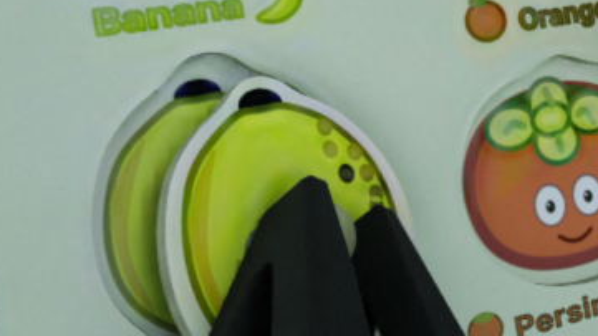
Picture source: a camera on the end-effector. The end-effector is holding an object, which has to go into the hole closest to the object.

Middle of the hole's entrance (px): (234, 214)
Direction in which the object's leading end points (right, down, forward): [-0.58, 0.28, 0.77]
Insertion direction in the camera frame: [-0.36, 0.06, 0.93]
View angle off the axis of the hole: 12 degrees
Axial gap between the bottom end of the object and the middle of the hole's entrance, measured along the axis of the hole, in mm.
Can't tell exactly when looking along the axis: roughly 2 to 20 mm. A side view would help.
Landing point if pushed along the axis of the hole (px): (275, 238)
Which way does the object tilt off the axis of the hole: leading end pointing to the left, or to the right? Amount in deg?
Left, 15 degrees
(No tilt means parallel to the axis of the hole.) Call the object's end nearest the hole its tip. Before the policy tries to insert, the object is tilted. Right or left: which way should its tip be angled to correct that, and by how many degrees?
Right, 15 degrees
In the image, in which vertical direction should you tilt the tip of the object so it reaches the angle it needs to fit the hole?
Up
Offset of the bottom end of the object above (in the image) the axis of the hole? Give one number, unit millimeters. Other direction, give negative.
-4.6
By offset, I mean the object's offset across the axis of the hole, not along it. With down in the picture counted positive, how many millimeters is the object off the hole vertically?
4.6 mm
